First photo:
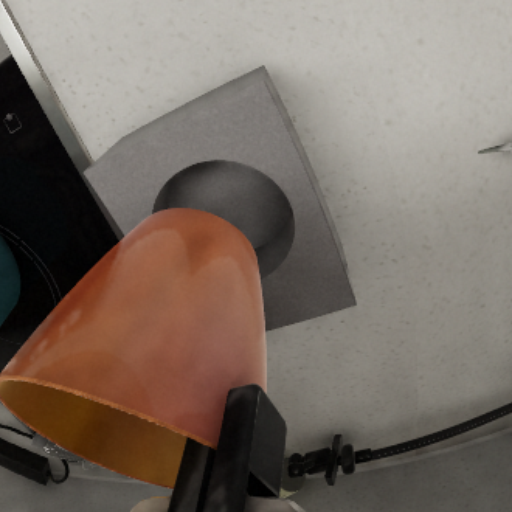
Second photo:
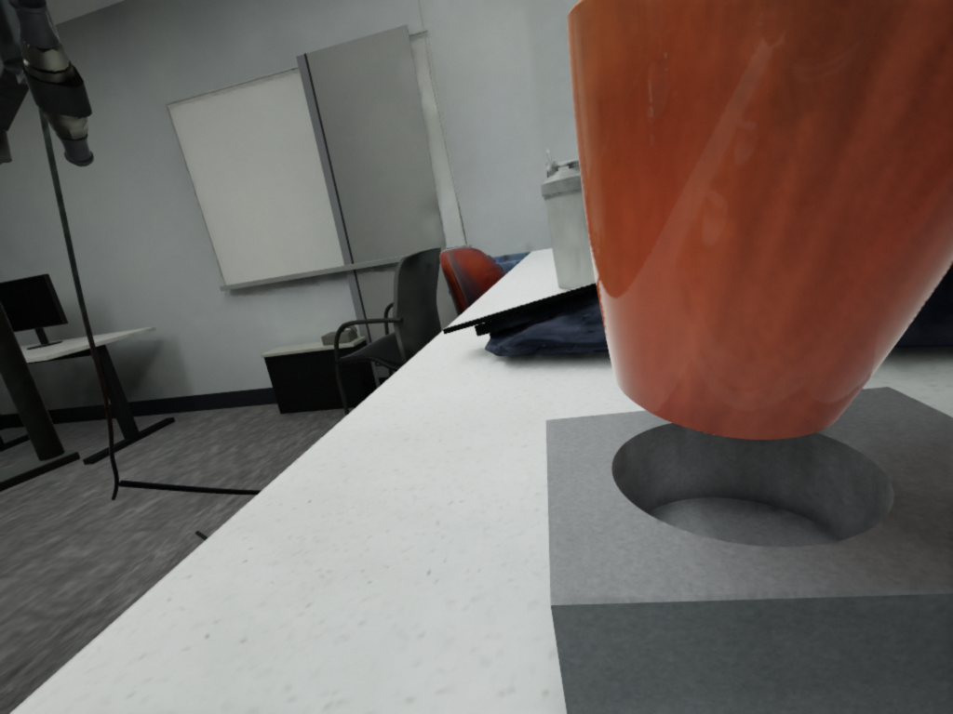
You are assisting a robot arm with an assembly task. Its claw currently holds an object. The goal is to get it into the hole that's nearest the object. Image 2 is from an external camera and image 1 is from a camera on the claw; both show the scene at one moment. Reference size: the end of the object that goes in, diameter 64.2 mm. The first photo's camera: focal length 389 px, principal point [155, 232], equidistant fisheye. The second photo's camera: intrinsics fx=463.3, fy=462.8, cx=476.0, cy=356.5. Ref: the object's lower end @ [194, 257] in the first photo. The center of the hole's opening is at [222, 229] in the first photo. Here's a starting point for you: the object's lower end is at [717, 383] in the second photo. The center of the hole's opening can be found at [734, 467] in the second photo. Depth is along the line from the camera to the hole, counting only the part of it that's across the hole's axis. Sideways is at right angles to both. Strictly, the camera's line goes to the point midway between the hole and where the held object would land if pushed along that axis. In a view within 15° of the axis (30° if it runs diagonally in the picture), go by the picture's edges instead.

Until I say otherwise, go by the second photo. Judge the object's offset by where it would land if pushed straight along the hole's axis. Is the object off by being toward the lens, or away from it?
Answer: Toward the lens, 7.4 mm.

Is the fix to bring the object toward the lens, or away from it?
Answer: Away from the lens, 7.4 mm.

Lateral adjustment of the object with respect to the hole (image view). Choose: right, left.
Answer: Right

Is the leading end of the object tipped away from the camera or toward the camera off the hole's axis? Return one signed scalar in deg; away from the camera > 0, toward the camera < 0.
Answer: 7

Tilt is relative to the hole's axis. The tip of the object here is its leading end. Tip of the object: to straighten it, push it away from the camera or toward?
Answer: Toward

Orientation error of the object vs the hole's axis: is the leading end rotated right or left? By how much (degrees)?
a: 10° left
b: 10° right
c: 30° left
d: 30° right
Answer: a

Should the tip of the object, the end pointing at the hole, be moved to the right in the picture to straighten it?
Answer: Yes
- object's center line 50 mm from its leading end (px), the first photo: [152, 368]
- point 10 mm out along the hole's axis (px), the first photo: [219, 240]
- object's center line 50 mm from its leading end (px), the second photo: [759, 169]
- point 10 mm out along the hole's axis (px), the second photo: [734, 434]
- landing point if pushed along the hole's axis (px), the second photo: [720, 480]
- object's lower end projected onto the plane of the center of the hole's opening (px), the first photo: [204, 223]

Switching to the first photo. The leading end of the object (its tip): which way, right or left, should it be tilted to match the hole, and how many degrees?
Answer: Left, 3°

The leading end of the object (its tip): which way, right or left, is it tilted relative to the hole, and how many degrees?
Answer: Right, 3°
